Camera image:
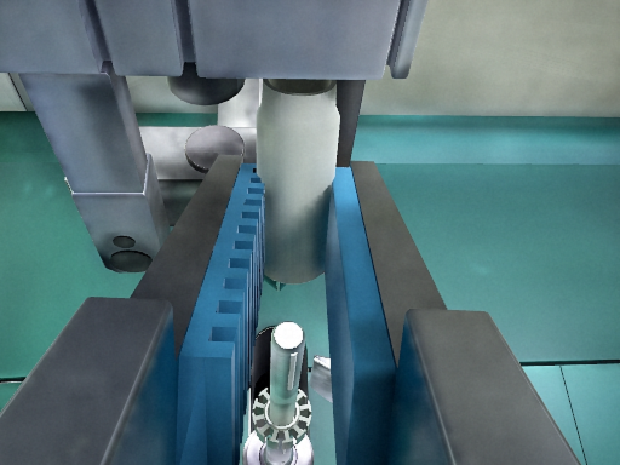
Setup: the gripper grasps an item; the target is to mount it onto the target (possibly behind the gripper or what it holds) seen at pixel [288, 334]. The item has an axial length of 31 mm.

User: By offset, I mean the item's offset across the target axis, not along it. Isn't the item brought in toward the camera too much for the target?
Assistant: Yes
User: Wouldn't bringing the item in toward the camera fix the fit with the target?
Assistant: No
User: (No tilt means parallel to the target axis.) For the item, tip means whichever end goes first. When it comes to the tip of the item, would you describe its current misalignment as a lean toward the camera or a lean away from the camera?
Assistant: Toward
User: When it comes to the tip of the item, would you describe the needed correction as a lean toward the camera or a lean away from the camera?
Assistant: Away
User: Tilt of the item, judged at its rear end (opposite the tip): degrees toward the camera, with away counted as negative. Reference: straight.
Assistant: -19°
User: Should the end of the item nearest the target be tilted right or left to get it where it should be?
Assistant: left
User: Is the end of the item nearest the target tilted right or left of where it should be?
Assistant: right
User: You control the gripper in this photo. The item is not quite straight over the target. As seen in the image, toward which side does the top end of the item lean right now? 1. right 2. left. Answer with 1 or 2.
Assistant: 2
